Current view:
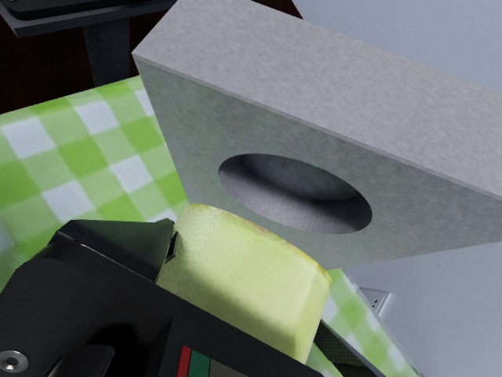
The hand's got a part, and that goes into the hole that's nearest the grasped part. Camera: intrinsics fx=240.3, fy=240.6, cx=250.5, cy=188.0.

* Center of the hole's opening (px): (288, 201)
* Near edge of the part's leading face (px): (258, 225)
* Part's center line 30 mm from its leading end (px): (226, 302)
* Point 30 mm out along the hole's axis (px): (270, 251)
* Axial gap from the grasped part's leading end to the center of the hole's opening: 30.4 mm
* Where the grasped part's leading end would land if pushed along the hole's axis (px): (272, 198)
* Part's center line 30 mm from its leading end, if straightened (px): (232, 306)
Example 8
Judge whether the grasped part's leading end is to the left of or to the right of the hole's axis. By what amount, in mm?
Left, 8.8 mm
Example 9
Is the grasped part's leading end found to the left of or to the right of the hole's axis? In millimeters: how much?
Left, 8.8 mm
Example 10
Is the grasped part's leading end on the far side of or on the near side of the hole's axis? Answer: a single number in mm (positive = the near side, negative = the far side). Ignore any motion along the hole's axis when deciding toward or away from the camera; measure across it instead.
-3.2
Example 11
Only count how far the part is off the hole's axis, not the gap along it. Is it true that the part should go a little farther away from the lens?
No
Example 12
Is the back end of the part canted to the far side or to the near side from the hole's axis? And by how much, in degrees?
Near side, 1°
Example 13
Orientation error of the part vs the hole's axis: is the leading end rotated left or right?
Right
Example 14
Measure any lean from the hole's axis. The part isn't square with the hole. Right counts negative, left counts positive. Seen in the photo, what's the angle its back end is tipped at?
6°
